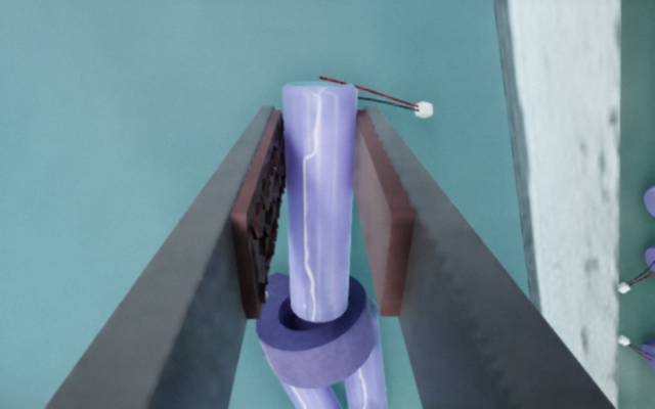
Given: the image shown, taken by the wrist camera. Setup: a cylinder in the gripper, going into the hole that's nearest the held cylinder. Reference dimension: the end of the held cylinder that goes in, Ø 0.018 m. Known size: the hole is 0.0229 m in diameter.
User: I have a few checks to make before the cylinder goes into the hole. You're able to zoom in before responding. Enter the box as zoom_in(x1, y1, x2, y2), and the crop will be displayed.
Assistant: zoom_in(160, 69, 500, 409)
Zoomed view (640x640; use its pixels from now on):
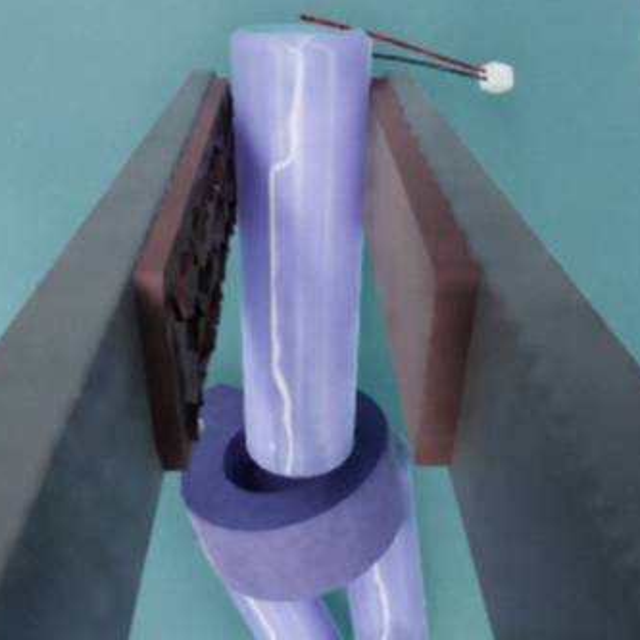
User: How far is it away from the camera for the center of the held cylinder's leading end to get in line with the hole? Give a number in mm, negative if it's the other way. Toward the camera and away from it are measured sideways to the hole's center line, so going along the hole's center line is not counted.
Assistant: 7.5
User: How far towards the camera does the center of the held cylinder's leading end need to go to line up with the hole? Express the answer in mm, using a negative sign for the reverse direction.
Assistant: -7.5
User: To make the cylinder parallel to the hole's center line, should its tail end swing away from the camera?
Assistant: Yes
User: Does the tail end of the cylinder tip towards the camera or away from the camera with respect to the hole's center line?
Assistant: Towards
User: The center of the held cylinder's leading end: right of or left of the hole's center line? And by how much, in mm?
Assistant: Right, 2.9 mm
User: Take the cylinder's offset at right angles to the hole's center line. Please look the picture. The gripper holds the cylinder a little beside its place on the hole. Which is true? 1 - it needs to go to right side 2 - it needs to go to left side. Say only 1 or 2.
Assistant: 2
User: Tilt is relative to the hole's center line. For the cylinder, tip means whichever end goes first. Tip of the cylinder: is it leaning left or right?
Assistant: Left.
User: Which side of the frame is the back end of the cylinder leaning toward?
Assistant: Right
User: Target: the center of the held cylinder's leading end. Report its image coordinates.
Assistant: x=299, y=444
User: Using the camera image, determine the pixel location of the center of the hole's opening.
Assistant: x=282, y=445
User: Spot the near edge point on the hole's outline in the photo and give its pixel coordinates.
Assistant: x=295, y=487
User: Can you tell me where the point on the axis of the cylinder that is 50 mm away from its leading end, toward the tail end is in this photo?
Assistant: x=301, y=157
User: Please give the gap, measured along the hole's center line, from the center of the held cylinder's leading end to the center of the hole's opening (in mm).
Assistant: 4.9 mm
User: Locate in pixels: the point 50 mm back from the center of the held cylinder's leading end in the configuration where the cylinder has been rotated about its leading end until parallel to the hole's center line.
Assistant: x=209, y=168
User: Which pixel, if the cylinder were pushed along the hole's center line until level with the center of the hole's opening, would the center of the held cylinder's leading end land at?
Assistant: x=306, y=465
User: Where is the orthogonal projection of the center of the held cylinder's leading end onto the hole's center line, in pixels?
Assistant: x=275, y=424
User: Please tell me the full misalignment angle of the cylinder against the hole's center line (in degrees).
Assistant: 15°
